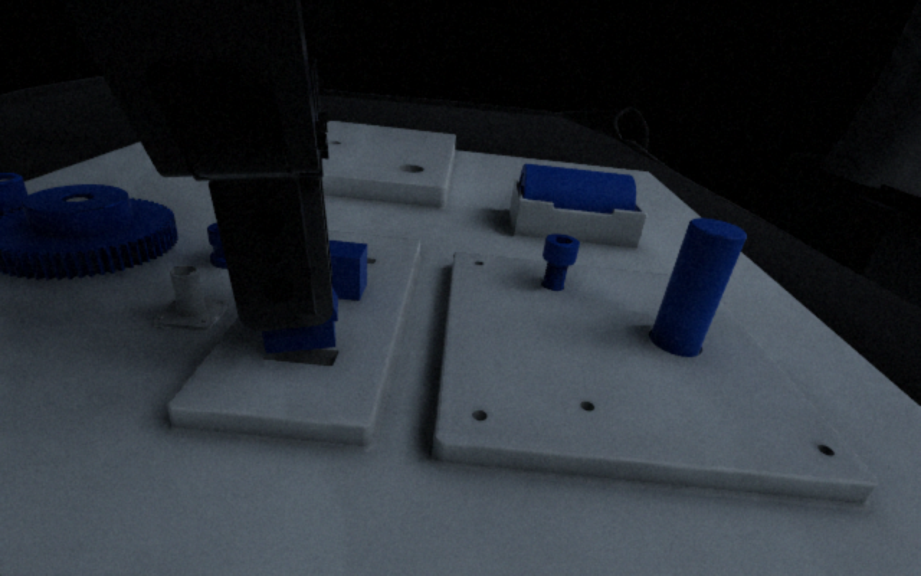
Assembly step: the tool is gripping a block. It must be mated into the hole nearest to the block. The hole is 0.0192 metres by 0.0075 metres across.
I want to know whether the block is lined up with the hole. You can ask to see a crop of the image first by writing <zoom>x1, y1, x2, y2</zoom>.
<zoom>240, 260, 390, 410</zoom>
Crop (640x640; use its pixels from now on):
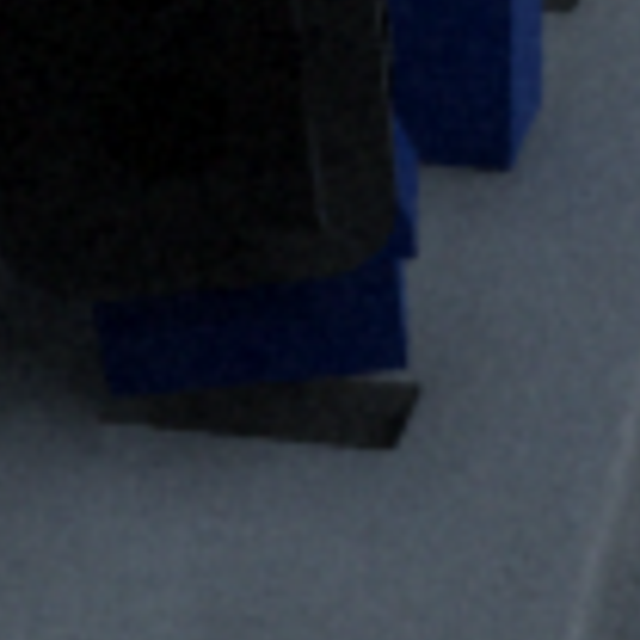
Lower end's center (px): (264, 353)
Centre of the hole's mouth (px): (262, 401)
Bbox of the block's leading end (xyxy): [108, 311, 409, 398]
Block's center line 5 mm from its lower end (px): (254, 290)
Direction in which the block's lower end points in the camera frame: [-0.04, 0.87, 0.49]
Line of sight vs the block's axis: 56°
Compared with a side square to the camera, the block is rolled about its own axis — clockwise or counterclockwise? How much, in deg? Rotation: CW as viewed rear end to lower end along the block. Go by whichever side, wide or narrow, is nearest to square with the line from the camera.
Clockwise, 8°
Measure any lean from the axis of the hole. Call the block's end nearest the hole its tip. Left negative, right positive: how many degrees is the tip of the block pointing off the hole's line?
4°
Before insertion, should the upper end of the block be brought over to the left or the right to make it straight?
right
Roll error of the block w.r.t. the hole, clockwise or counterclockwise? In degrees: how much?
Counterclockwise, 13°
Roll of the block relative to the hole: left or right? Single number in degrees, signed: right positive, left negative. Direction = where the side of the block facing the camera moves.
13
